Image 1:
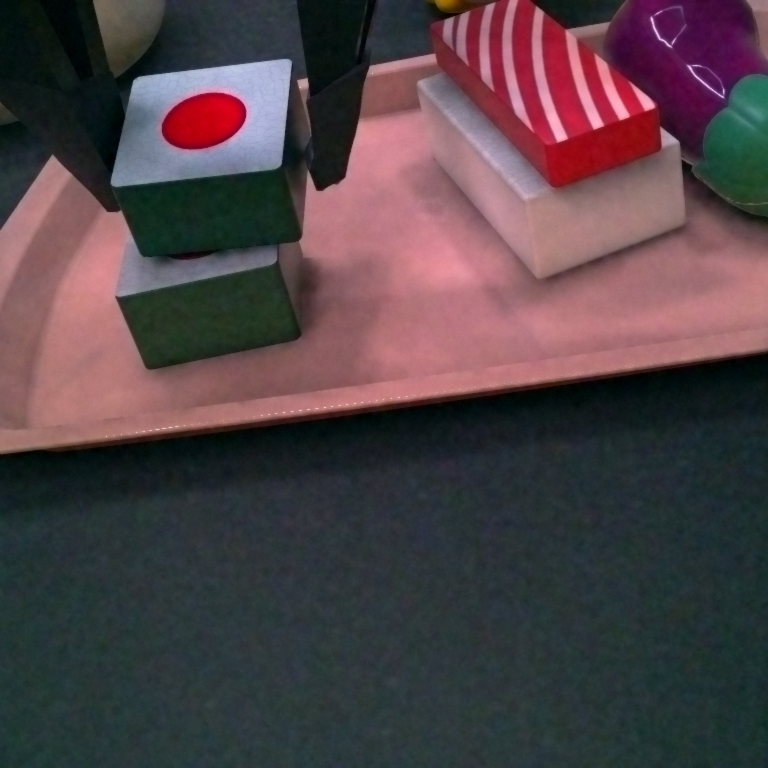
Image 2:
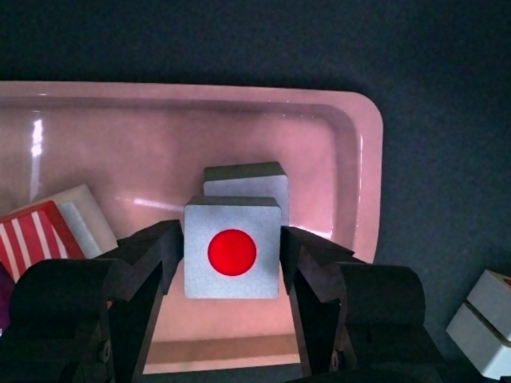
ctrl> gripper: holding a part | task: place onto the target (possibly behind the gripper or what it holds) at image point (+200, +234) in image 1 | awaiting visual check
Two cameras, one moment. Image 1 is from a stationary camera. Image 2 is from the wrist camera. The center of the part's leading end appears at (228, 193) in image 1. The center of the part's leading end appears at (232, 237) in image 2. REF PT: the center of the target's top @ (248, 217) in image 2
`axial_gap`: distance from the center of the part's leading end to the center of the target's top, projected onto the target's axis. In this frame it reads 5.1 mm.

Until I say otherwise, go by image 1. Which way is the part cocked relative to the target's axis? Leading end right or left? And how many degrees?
0°
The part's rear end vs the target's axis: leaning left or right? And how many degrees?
0°
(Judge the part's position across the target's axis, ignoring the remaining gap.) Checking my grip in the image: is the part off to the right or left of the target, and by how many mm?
Right, 9 mm
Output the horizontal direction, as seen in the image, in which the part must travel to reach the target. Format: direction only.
left
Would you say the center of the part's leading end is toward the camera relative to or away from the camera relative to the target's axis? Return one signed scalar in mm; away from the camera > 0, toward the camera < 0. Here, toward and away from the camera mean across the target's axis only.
+5
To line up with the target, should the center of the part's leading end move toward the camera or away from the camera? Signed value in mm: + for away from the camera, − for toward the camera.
-5
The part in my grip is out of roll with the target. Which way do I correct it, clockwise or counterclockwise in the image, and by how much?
Counterclockwise, by 6°.
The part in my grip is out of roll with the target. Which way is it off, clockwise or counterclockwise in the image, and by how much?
Clockwise, by 6°.
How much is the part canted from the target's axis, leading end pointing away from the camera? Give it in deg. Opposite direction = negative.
+12
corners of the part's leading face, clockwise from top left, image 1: (160, 148), (311, 131), (303, 243), (139, 259)
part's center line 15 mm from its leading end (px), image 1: (211, 142)
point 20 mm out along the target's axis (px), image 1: (172, 157)
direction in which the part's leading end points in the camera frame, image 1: [0.15, 0.63, 0.76]
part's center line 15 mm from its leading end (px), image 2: (232, 248)
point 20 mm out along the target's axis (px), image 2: (252, 238)
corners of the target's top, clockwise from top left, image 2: (201, 181), (288, 174), (290, 250), (210, 258)
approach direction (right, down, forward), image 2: [-0.11, -0.35, 0.93]
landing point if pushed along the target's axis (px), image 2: (232, 232)
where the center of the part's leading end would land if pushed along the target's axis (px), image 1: (234, 212)
